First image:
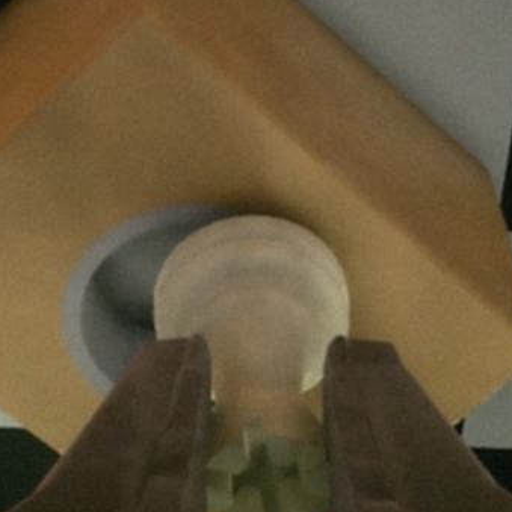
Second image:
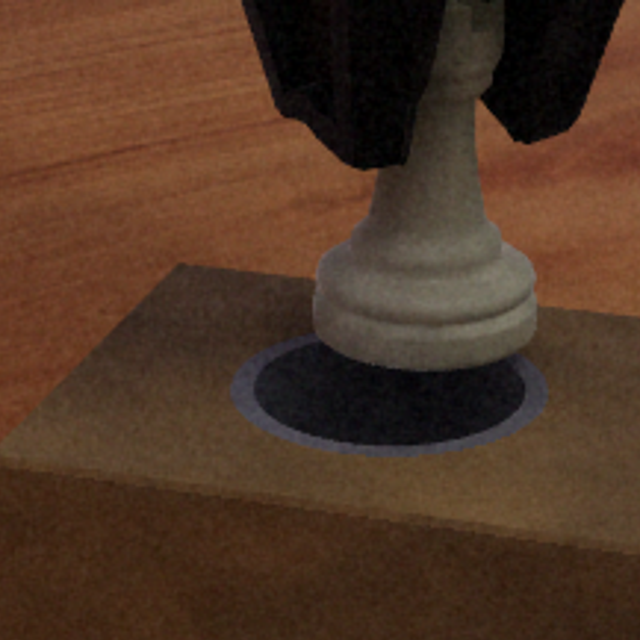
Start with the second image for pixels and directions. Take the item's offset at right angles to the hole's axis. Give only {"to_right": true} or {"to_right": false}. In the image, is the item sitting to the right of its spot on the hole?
{"to_right": true}
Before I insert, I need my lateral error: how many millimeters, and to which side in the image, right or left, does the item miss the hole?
2.7 mm, right
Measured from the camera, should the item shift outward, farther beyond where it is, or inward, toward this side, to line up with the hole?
Inward
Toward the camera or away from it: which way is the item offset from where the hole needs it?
Away
